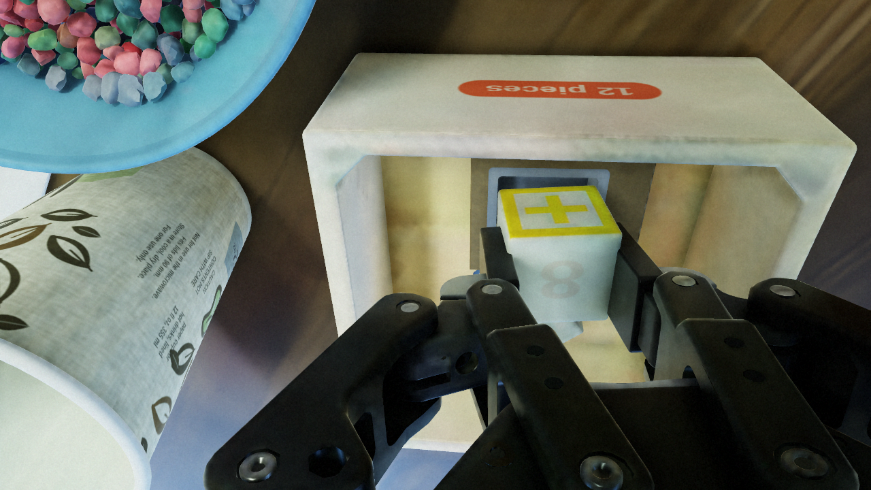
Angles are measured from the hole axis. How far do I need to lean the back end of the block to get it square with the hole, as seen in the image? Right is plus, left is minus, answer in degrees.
-7°
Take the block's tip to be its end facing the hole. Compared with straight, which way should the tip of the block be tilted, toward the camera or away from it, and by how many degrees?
Toward the camera, 3°
